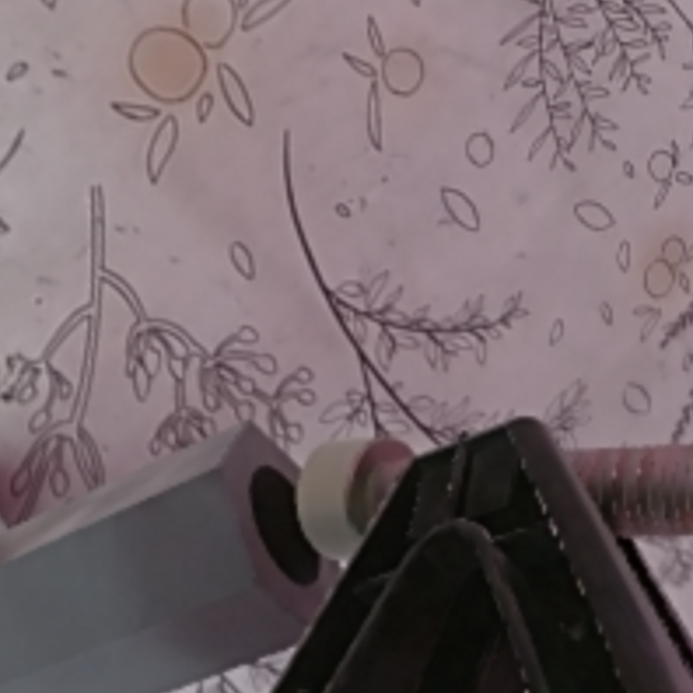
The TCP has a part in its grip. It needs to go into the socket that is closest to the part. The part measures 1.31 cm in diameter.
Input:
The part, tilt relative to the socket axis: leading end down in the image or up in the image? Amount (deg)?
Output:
15 deg up
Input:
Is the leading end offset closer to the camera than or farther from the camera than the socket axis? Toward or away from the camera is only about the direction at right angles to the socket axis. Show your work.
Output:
Leading end at (336, 499), socket at (286, 525)
Gap along the axis ≈ 10.7 mm
Pushed straight in, it lands at (254, 533)
Its miss has a component of 32.3 px closer to the camera
Scale that way ≈ 3.69 px/mm
Offset = 32.3 / 3.69 = 8.8 mm
Answer: Closer
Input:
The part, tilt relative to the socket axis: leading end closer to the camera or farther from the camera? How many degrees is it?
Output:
25 deg farther
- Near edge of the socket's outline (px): (260, 536)
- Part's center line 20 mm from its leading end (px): (482, 496)
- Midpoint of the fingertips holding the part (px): (508, 481)
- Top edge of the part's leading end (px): (323, 440)
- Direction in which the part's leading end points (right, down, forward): [-0.79, 0.08, 0.60]
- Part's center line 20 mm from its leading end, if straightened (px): (501, 429)
